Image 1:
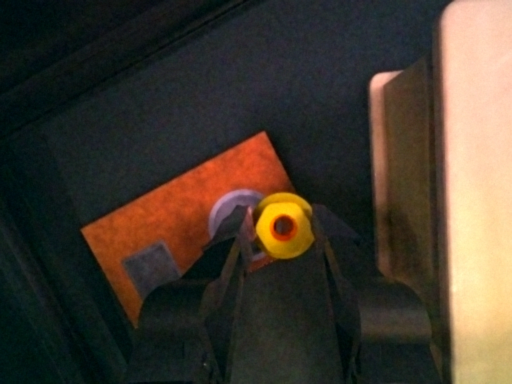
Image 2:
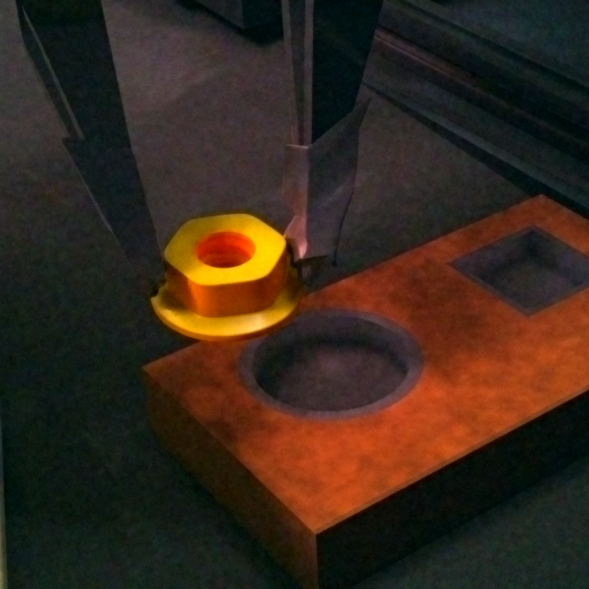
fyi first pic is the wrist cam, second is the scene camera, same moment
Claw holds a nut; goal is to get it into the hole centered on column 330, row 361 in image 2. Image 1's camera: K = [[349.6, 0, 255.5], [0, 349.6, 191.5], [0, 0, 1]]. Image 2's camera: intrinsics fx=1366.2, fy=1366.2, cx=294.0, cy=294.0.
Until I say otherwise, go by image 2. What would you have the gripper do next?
Swing the nut's back end 4.7° further from the camera, pivoting on its leading end. Move the nut 22.9 mm to the right and 7.7 mm further from the camera. Then guide it straight in.
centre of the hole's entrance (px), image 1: [244, 226]
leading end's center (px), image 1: [283, 225]
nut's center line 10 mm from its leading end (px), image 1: [283, 227]
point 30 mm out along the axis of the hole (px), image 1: [238, 236]
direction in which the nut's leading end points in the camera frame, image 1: [0.10, -0.01, 1.00]
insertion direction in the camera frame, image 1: [0.07, -0.09, 0.99]
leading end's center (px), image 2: [228, 293]
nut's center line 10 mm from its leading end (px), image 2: [226, 258]
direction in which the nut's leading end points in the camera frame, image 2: [0.01, 0.78, 0.63]
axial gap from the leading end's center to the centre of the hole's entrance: 26.6 mm
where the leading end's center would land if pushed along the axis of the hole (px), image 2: [236, 386]
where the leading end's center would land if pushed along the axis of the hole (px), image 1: [283, 217]
